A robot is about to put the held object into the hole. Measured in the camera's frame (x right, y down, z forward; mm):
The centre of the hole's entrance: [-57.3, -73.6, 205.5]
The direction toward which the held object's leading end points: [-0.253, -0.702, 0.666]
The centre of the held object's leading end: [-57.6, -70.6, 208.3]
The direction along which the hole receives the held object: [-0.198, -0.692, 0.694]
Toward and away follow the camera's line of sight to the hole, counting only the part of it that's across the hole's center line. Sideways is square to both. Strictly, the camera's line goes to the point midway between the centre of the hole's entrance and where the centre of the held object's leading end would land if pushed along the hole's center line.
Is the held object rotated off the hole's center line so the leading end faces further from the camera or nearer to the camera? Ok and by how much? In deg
1 deg nearer
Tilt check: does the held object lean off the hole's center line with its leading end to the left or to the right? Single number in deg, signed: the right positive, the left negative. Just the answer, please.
-3
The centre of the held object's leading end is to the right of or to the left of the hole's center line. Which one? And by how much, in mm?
0.4 mm right
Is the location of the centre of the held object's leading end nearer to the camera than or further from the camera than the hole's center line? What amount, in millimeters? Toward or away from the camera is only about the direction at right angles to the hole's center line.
4.2 mm further
